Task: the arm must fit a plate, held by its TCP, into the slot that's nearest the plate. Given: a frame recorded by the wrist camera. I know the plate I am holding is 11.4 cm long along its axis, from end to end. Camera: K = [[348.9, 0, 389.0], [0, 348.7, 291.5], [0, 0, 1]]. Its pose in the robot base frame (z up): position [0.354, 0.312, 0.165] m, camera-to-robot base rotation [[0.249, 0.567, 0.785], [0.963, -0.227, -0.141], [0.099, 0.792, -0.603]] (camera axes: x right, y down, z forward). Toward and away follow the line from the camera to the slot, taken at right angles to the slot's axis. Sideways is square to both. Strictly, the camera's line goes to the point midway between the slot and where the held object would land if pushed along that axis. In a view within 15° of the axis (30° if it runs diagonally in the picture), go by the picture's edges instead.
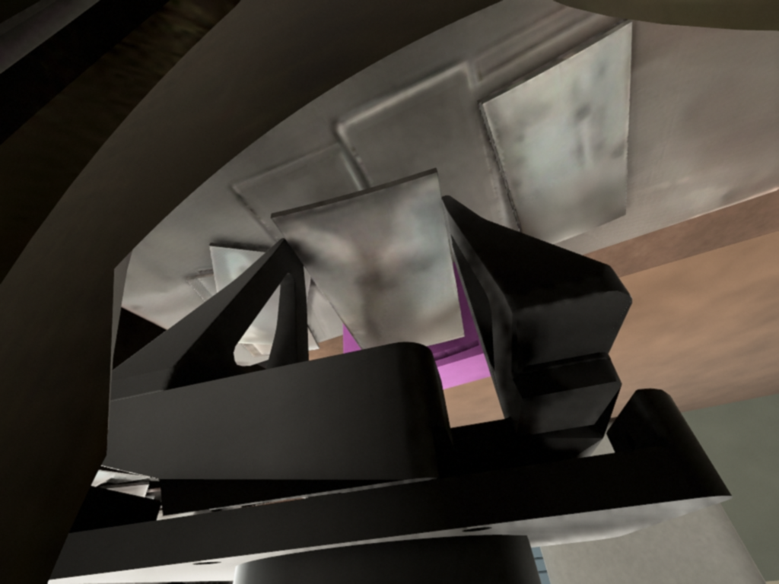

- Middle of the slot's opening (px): (431, 358)
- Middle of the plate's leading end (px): (414, 345)
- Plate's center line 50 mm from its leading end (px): (394, 298)
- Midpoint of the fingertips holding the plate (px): (367, 229)
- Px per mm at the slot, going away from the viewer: 1.4
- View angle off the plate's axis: 29°
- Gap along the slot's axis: 14.8 mm
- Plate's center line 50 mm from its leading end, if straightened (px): (374, 306)
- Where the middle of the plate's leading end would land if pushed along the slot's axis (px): (423, 354)
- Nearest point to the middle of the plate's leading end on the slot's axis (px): (421, 349)

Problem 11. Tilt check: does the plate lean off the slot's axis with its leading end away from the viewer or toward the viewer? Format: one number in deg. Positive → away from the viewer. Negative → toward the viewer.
6

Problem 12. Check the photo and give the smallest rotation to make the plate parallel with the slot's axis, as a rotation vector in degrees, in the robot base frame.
[0, 1, 13]

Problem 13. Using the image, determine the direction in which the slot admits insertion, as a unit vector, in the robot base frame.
[0.98, 0.21, 0.00]

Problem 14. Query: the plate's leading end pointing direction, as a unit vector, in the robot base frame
[1.00, 0.00, 0.01]

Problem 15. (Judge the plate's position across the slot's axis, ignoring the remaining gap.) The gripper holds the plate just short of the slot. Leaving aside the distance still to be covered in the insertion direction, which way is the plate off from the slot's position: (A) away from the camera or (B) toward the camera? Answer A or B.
A

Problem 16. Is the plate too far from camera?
Yes

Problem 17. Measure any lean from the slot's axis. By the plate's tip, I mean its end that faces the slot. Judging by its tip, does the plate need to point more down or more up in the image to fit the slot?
up

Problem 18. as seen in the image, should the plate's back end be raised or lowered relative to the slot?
it should be lowered.

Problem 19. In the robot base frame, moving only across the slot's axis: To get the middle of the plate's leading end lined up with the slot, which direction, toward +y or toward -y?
+y

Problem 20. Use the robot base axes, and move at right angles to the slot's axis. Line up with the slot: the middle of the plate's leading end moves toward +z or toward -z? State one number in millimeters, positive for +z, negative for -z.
3.9
